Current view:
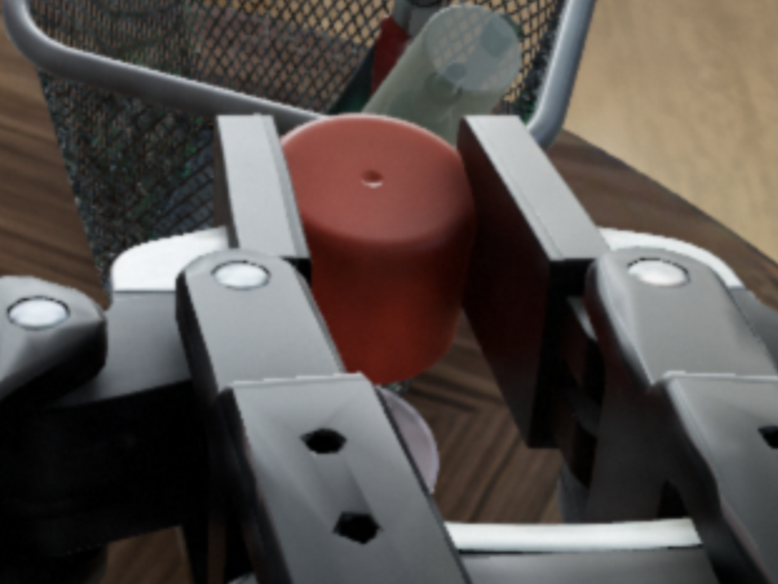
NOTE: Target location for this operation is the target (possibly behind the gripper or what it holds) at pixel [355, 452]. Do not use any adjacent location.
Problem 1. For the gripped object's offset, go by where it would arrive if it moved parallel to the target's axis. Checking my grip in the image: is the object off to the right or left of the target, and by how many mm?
Left, 4.3 mm
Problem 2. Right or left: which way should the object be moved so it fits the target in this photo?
right
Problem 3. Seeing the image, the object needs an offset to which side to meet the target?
The right
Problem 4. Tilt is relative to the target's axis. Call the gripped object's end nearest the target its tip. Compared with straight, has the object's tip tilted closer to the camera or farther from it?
Closer to the camera.
